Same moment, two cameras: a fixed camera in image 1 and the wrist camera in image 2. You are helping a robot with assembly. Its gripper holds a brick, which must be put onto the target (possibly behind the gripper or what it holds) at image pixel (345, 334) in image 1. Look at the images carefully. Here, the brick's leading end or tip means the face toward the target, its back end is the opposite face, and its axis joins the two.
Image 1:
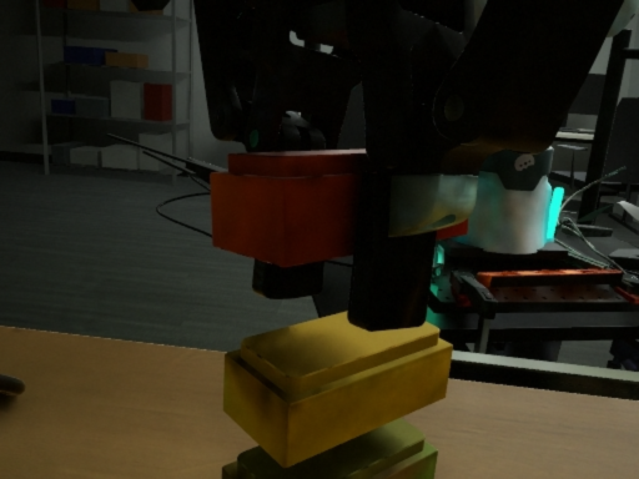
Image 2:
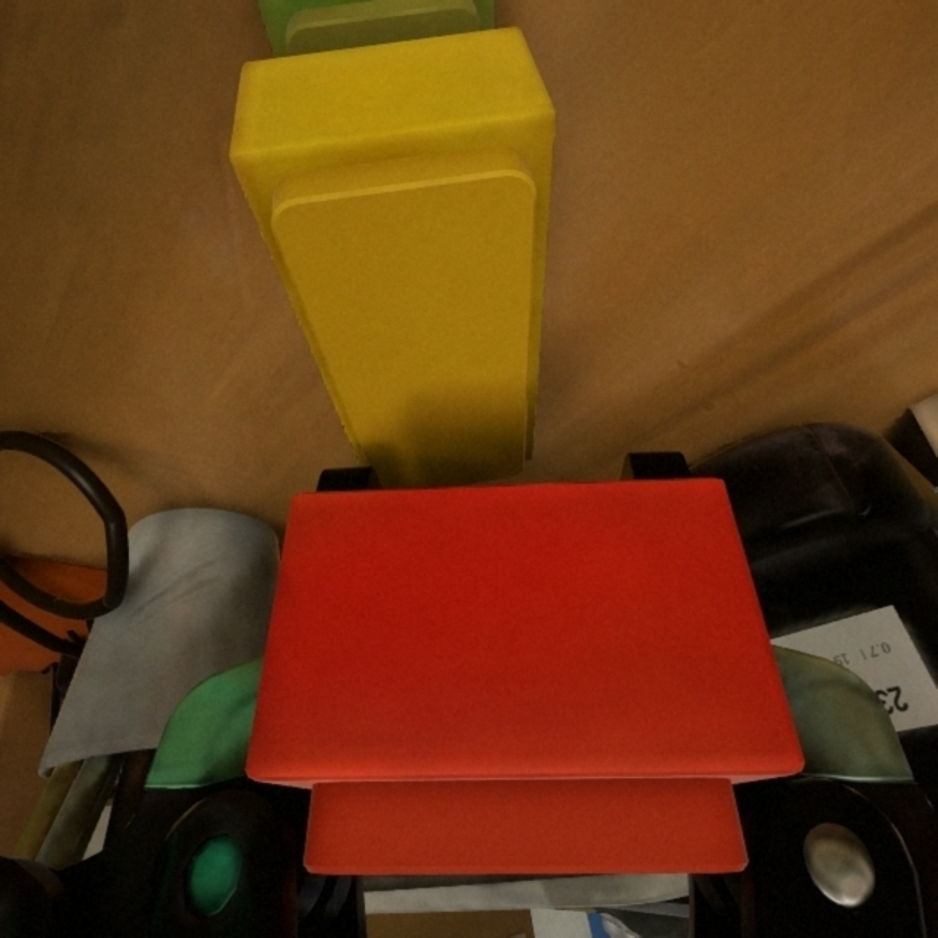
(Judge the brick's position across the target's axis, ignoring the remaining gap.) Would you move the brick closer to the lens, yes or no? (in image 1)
No
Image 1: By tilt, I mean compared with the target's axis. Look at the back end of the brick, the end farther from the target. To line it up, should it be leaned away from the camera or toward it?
Toward it
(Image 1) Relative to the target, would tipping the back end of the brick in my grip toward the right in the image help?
Yes
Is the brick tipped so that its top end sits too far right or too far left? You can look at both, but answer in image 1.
left
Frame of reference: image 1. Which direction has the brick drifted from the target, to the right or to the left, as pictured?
It has drifted to the left.
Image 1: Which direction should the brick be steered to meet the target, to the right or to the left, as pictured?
It should be steered to the right.
